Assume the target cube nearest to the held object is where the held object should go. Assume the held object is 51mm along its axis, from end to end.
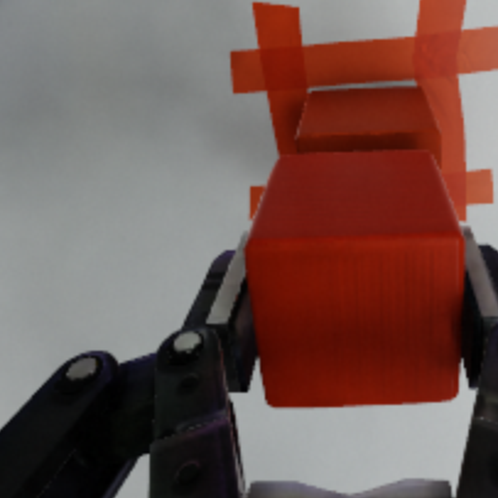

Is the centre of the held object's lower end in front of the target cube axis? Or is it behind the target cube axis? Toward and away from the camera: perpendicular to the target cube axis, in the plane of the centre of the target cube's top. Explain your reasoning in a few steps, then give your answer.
Leading end at (357, 220), target cube at (370, 198)
Gap along the axis ≈ 9.9 mm
Pushed straight on, it lands at (358, 204)
Its miss has a component of 5.8 px away from the viewer
Scale that way ≈ 2.47 px/mm
Offset = 5.8 / 2.47 = 2.3 mm
Answer: behind
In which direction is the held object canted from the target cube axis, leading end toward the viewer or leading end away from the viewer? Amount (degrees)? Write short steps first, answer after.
If it were straight, the held object would be seen about 34° from end-on
It's seen about 30° from end-on
Its rear end leans 34 - 30 = 4° toward the viewer, so its leading end points away from the viewer
Answer: away, 4°
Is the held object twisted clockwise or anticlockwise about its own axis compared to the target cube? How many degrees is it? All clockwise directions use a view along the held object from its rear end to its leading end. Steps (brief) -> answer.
Across its leading end, its midline runs from (283, 222) to (432, 217)
Matched to the target cube, that would run from (283, 223) to (432, 217)
So it's rolled about 1° clockwise
Answer: clockwise, 1°
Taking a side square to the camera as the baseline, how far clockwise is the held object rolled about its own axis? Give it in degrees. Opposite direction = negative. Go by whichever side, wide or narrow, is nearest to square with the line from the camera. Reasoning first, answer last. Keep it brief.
Across its leading end, its midline runs from (283, 222) to (432, 217)
Square to the camera, that would run from (282, 218) to (432, 221)
So it's rolled about 3° anticlockwise
Answer: -3
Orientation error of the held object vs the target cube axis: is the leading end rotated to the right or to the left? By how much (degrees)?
0°
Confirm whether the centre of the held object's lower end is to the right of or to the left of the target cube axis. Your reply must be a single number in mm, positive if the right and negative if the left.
-4.4
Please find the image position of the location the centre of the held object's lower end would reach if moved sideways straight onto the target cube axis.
(371, 213)
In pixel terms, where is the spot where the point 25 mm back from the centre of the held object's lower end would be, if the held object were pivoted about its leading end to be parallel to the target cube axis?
(357, 269)
